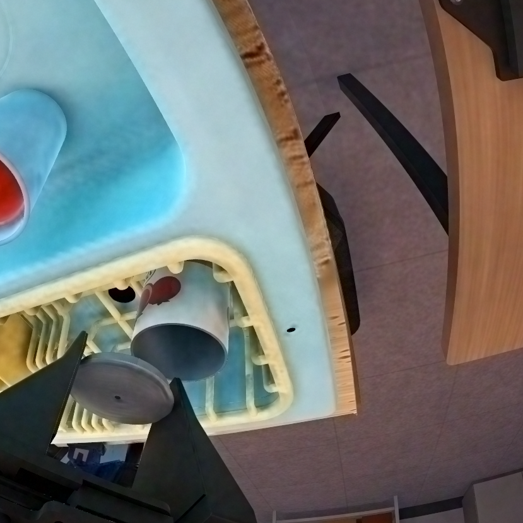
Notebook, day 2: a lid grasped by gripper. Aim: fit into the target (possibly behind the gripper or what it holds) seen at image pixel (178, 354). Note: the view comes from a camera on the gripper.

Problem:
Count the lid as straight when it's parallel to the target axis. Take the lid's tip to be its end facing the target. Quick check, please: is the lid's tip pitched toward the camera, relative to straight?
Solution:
No

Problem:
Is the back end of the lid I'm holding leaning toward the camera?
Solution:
Yes.

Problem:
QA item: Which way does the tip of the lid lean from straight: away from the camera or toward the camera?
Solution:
The tip leans 2° away from the camera.

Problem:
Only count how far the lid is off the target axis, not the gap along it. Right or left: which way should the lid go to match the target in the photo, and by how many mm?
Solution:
Right, 22.2 mm

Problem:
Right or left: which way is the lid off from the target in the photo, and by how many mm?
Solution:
Left, 22.2 mm

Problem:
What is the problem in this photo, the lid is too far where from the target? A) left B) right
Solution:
A

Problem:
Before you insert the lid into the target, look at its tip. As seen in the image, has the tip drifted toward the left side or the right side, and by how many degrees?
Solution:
The right side, 3 degrees

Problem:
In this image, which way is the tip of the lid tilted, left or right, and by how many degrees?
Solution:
Right, 3 degrees

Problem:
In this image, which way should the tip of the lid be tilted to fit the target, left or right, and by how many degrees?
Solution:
Left, 3 degrees
